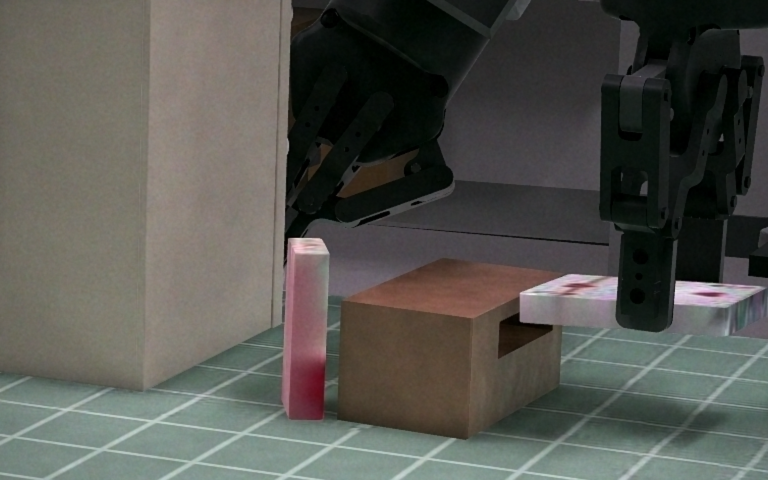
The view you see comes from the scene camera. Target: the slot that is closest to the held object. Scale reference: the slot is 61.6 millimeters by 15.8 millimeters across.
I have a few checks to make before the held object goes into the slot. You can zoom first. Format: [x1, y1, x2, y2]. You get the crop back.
[428, 120, 768, 460]
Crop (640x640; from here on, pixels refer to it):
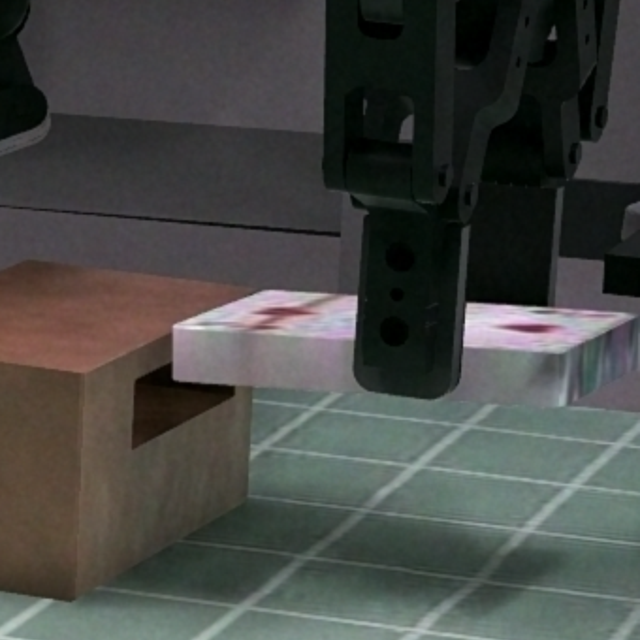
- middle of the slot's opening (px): x=185, y=388
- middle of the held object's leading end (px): x=216, y=334
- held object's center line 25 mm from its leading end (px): x=322, y=341
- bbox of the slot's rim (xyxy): [131, 328, 237, 450]
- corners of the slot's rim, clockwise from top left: x=134, y=379, x=237, y=328, x=234, y=396, x=131, y=450
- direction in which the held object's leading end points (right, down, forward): [-0.91, -0.06, 0.41]
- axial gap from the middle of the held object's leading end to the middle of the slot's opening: 5.6 mm
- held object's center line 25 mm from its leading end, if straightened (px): x=321, y=348
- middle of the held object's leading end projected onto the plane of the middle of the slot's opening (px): x=192, y=331

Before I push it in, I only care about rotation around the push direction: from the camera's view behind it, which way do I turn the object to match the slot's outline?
Counterclockwise

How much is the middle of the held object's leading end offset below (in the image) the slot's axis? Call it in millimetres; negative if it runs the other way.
-12.9

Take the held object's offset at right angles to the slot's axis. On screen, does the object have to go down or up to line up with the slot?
Down
